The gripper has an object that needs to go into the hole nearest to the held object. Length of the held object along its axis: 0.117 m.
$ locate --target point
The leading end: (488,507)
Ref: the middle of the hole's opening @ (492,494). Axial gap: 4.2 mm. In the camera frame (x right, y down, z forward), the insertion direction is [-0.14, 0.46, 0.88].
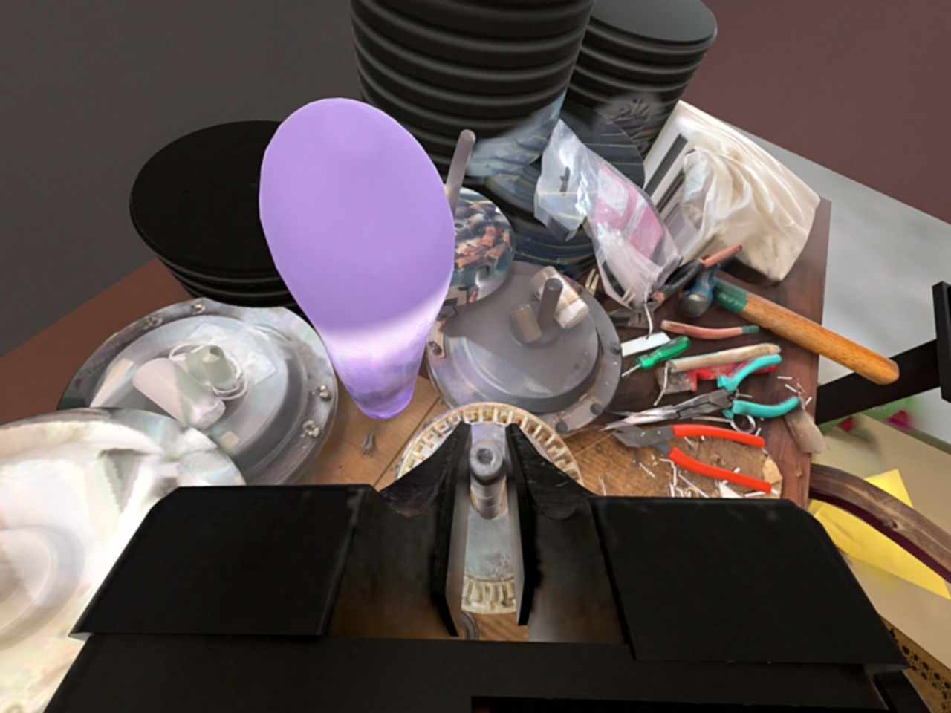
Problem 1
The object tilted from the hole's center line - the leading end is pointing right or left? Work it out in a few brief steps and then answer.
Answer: Leading end at (488,507)
50 mm back along its center line: (487,492)
If it were straight, that would be at (505,497)
The difference has a component of 17.4 px left
At about 1.96 px/mm, that's 17.4 / 1.96 = 8.9 mm
Its rear end leans asin(8.9 / 50) = 10° that way, so its leading end points right
Answer: right

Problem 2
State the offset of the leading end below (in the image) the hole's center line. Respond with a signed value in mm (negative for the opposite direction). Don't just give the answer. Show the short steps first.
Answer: Leading end at (488,507), hole at (492,494)
Gap along the axis ≈ 4.2 mm
Pushed straight in, it lands at (487,508)
Its miss has a component of 13.6 px down in the image
Scale that way ≈ 1.68 px/mm
Offset = 13.6 / 1.68 = 8.1 mm
Answer: +8.1

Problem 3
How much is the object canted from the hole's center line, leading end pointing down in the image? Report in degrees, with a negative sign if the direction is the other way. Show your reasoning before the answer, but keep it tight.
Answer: Leading end at (488,507)
50 mm back along its center line: (487,492)
If it were straight, that would be at (505,497)
The difference has a component of 5.3 px up in the image
At about 2.11 px/mm, that's 5.3 / 2.11 = 2.5 mm
Its rear end leans asin(2.5 / 50) = 3° that way, so its leading end points down in the image
Answer: +3
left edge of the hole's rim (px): (471,494)
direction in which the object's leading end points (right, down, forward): [0.04, 0.51, 0.86]
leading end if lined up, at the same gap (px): (493,493)
